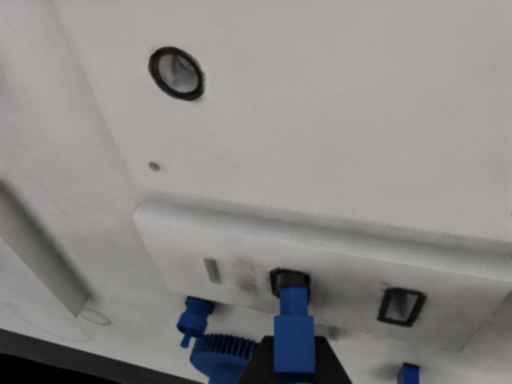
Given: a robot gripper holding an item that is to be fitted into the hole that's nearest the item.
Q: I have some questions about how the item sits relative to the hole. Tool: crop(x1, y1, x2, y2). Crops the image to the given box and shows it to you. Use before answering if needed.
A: crop(170, 184, 370, 384)
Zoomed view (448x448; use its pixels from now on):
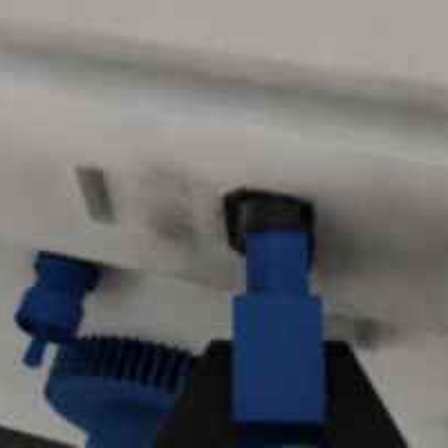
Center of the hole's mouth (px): [270, 230]
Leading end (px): [276, 242]
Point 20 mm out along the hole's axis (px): [242, 354]
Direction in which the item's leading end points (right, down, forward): [0.04, -0.83, 0.56]
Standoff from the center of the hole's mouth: 0.0031 m
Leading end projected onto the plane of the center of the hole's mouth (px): [280, 225]
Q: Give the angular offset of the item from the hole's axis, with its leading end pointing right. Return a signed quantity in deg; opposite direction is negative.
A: -13
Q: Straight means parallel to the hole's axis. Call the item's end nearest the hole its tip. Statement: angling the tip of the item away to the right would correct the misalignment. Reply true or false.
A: true
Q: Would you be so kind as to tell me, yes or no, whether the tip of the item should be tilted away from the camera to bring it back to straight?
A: Yes
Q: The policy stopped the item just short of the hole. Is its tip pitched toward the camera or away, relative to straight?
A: Its tip is pitched toward the camera.
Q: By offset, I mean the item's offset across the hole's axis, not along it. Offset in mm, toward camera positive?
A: 2.3 mm
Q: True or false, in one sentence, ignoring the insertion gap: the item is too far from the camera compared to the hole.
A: False, it is not too far from the camera.
